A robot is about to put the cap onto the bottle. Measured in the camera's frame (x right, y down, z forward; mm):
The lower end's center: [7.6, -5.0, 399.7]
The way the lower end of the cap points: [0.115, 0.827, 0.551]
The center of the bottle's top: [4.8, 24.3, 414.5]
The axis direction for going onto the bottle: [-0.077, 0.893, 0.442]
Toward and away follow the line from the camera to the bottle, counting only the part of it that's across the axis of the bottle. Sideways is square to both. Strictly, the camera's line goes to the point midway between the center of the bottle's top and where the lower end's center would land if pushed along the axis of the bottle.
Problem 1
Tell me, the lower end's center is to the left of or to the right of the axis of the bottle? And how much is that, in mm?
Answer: 0 mm

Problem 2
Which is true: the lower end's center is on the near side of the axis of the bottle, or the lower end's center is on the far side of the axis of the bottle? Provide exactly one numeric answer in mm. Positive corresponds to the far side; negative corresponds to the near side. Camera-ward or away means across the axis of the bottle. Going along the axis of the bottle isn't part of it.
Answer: 0

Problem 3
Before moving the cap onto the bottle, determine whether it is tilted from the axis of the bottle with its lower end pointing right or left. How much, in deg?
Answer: 11 deg right

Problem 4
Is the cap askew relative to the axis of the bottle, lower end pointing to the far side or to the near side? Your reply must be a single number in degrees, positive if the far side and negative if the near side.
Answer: 8
